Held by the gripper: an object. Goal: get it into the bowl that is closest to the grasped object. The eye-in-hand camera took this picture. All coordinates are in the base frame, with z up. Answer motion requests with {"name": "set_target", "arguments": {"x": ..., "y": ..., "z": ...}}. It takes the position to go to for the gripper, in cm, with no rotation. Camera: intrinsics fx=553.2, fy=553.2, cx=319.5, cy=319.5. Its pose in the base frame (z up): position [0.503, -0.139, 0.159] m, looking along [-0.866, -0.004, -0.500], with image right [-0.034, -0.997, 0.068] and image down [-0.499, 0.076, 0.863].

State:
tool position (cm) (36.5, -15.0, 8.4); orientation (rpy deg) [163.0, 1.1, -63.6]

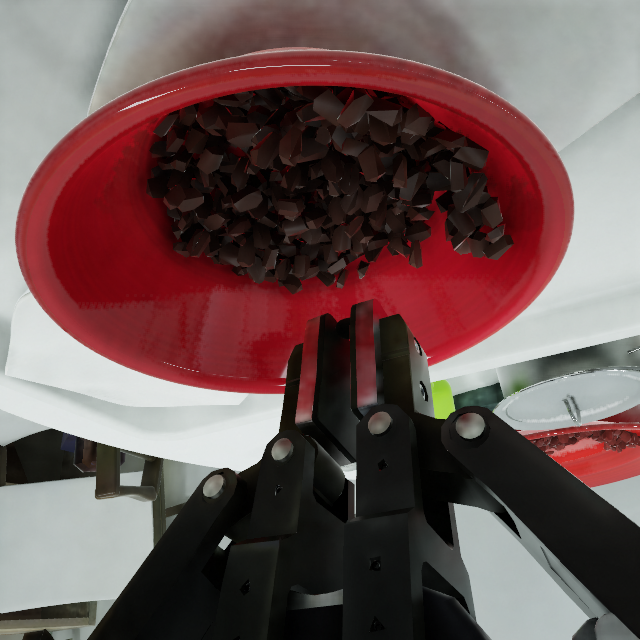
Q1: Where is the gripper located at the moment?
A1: (36.5, -15.0, 8.4)
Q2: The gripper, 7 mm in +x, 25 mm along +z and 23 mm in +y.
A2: {"name": "set_target", "arguments": {"x": 37.2, "y": -12.7, "z": 10.9}}
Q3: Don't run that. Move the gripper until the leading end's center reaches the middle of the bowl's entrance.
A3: {"name": "set_target", "arguments": {"x": 35.3, "y": -13.8, "z": 6.5}}
